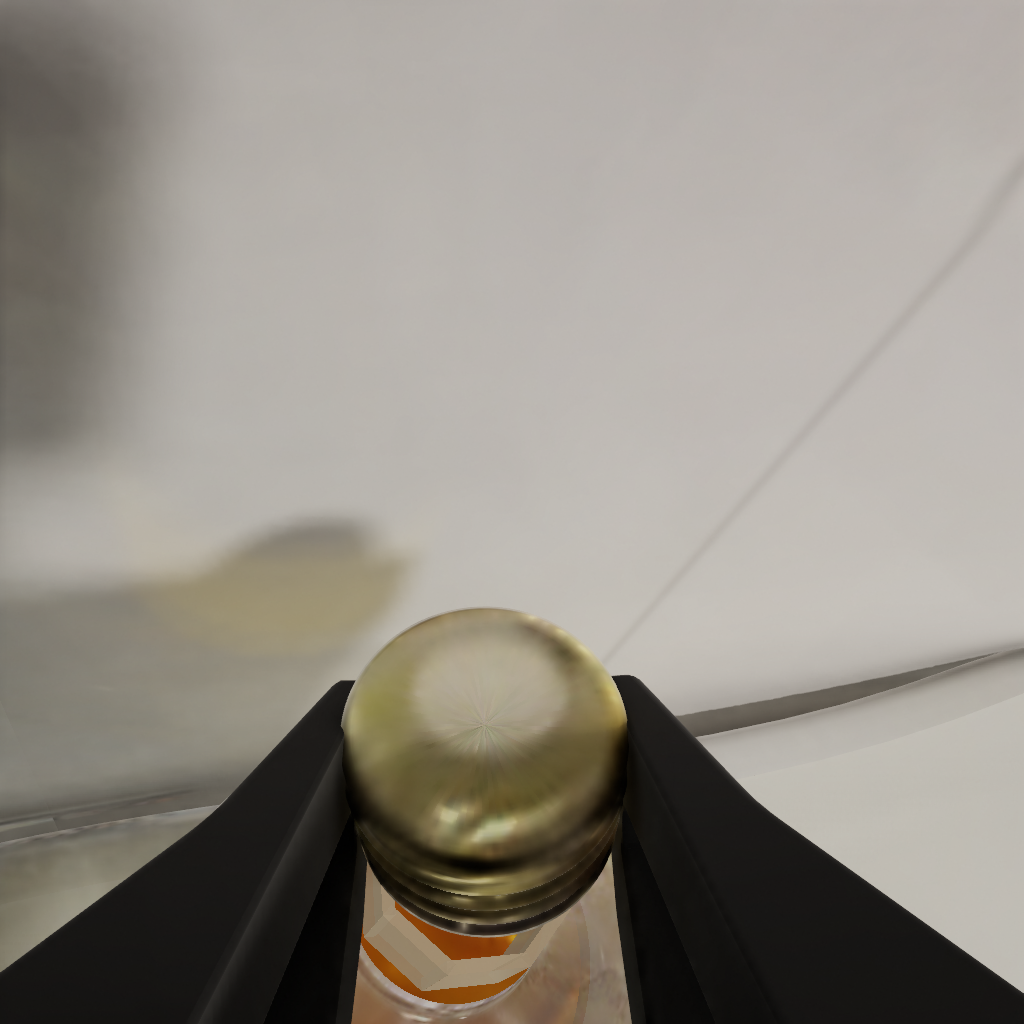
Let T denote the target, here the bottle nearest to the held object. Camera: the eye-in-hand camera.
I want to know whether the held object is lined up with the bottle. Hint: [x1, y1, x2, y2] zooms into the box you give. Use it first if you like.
[150, 554, 620, 1024]
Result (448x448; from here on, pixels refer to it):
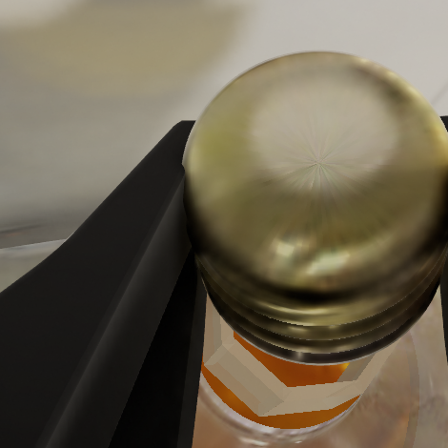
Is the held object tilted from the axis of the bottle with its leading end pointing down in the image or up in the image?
down
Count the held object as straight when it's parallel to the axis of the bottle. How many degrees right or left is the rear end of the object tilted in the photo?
13° left.
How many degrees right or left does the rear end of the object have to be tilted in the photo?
13° right.
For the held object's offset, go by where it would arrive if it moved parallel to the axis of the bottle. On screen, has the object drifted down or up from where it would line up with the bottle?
Up
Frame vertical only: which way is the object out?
Toward the top
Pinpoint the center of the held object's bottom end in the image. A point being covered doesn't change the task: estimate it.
(322, 234)
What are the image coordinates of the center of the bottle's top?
(313, 296)
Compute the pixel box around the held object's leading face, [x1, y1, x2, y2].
[196, 123, 446, 364]
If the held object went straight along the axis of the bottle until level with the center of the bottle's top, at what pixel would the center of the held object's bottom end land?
(313, 244)
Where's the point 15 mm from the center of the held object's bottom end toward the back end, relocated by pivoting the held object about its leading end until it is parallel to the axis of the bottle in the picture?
(357, 195)
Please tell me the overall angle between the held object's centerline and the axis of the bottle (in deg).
14 deg
